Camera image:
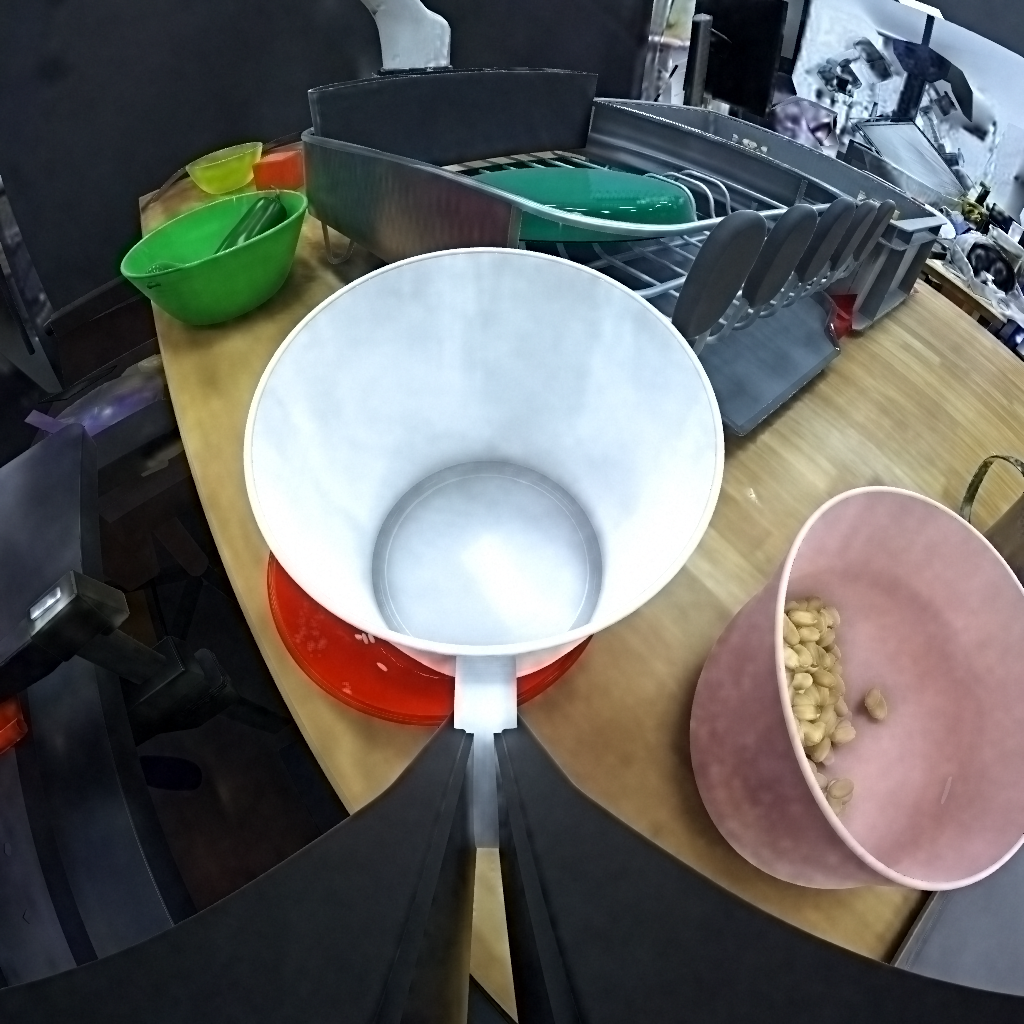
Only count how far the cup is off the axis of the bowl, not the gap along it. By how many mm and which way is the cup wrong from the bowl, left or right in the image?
15.5 mm right

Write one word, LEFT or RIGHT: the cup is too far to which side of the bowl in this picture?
RIGHT

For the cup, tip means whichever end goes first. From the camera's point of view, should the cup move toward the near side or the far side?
Toward the far side.

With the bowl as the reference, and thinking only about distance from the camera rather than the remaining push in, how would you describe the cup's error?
Closer to the camera than the target

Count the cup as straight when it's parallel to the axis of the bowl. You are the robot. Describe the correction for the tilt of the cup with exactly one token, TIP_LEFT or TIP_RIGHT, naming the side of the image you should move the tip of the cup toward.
TIP_LEFT

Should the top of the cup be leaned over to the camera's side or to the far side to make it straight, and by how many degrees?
To the far side, 12 degrees.
